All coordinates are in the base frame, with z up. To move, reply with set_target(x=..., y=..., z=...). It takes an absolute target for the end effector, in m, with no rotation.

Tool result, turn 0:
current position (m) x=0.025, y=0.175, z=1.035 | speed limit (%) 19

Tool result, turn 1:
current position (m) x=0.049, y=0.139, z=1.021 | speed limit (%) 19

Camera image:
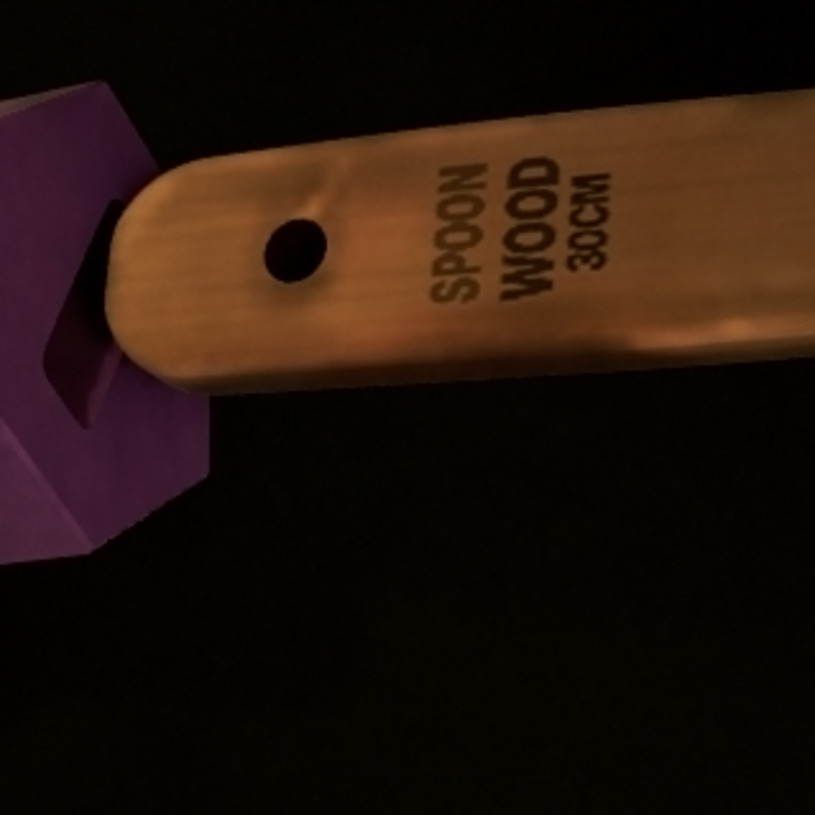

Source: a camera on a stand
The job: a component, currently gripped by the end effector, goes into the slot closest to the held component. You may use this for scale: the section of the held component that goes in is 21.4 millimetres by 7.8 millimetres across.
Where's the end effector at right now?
x=0.049, y=0.139, z=1.021

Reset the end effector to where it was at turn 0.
set_target(x=0.025, y=0.175, z=1.035)

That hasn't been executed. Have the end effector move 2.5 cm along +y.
set_target(x=0.049, y=0.164, z=1.021)
